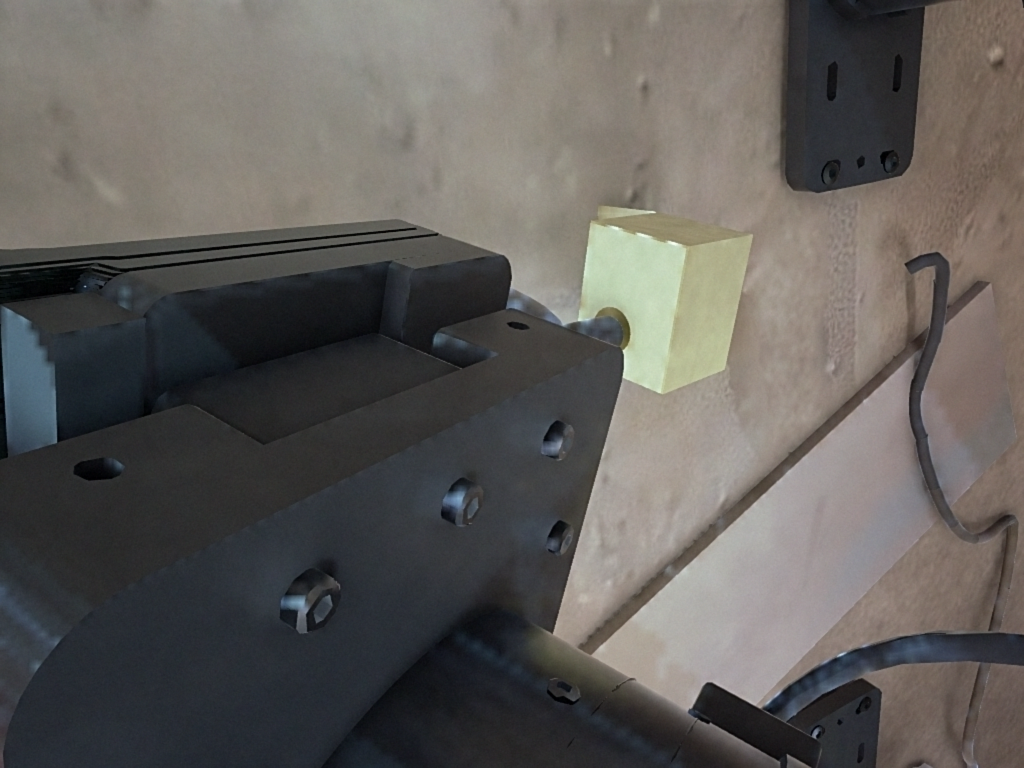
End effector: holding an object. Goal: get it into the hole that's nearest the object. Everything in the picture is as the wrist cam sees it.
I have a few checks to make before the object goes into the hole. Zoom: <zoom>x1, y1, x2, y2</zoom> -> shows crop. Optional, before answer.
<zoom>570, 270, 670, 370</zoom>
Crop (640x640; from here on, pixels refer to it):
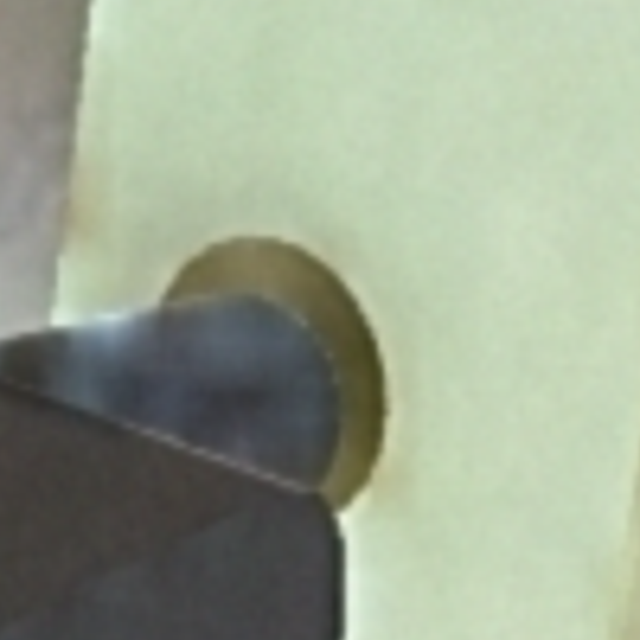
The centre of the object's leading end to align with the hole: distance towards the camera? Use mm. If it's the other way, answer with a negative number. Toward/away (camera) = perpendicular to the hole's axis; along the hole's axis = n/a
0
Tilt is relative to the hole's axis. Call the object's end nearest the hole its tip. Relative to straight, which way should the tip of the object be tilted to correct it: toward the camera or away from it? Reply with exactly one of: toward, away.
toward
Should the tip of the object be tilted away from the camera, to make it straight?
No
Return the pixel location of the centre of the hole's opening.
(265, 385)
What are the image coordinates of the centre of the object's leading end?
(246, 405)
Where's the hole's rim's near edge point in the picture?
(381, 352)
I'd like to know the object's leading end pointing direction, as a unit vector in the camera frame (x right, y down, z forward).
[0.59, -0.22, 0.78]
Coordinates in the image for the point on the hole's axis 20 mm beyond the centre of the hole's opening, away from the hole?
(2, 459)
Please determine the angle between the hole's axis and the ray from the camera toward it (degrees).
39.9 degrees
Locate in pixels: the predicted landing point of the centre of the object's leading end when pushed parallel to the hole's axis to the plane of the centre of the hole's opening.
(264, 400)
